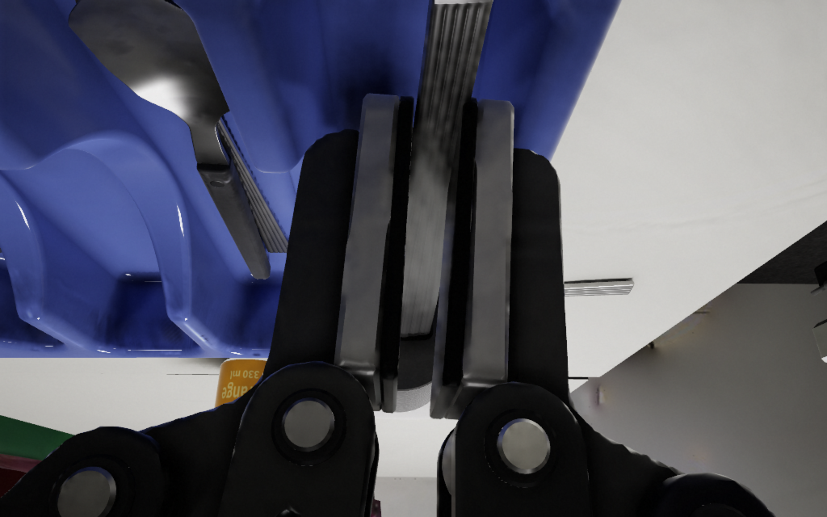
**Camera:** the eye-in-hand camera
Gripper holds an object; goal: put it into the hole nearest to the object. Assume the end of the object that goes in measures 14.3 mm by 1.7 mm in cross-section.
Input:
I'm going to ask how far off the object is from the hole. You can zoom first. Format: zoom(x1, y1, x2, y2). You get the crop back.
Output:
zoom(340, 240, 480, 380)
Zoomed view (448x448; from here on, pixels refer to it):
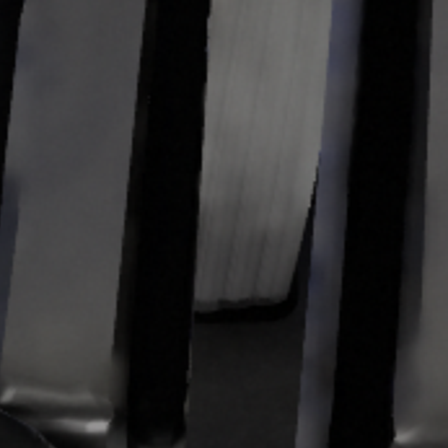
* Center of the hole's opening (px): (192, 287)
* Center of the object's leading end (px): (207, 306)
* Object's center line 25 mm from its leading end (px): (223, 204)
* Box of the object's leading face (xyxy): [128, 291, 285, 320]
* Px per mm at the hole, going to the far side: 10.6
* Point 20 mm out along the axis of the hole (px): (197, 211)
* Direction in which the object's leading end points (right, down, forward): [-0.06, 0.44, 0.90]
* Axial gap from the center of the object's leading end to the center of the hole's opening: 1.2 mm
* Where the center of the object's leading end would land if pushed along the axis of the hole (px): (207, 310)

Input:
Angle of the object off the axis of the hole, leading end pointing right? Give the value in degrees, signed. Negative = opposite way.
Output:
-1

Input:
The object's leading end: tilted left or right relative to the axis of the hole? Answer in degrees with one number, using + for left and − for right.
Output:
+1

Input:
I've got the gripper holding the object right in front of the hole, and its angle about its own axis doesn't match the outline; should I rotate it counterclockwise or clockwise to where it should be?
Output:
Rotate it 7° clockwise.

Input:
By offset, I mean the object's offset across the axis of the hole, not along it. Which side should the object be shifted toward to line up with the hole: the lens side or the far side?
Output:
the far side

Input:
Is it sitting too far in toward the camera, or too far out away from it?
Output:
Too far in toward the camera

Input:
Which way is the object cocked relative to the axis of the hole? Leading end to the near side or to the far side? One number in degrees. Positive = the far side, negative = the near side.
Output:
-1
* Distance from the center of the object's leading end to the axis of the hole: 2.5 mm
